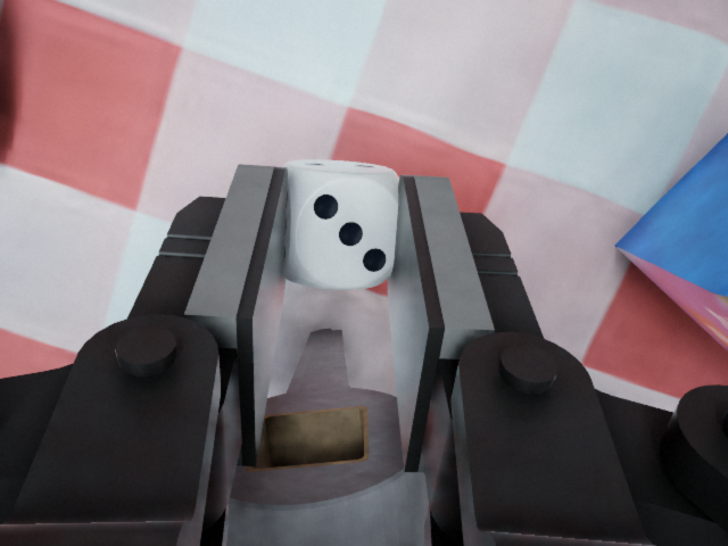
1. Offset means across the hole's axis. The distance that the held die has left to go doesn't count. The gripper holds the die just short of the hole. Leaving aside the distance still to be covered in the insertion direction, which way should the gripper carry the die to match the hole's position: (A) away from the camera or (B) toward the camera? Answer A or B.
A
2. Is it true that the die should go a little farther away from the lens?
Yes
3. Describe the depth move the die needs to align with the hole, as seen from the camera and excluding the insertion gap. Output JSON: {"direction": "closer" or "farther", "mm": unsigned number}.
{"direction": "farther", "mm": 1.2}
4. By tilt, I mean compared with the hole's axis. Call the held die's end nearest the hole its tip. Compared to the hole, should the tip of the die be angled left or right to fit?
Right.
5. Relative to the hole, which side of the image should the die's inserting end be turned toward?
Right
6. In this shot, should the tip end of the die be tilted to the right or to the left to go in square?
It should be tilted to the right.
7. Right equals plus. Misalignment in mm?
6.9 mm
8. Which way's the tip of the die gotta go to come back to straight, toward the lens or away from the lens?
Toward
